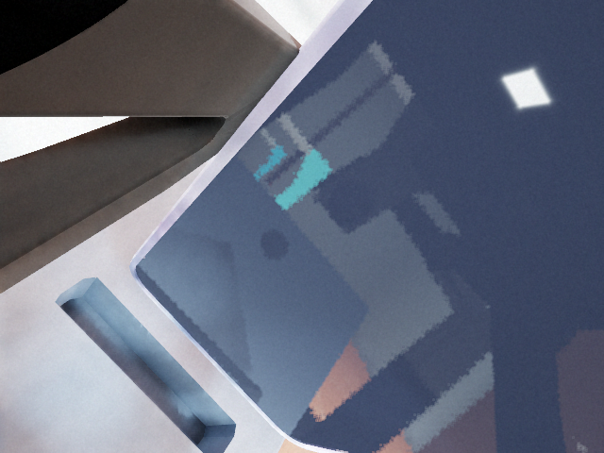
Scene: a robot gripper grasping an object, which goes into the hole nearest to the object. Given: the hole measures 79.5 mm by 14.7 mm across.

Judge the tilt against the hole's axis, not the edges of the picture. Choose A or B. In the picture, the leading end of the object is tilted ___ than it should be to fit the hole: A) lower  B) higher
B
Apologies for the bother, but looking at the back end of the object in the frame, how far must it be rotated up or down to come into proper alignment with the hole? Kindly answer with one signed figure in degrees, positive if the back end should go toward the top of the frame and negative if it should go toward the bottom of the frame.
+4°
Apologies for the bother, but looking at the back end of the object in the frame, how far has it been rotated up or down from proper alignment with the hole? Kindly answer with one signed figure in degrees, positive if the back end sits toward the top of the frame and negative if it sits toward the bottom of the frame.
-4°
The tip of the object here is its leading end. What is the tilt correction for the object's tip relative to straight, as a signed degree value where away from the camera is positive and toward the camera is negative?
-6°
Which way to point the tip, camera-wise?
Toward the camera.
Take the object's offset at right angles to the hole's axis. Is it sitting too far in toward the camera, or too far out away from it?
Too far out away from it
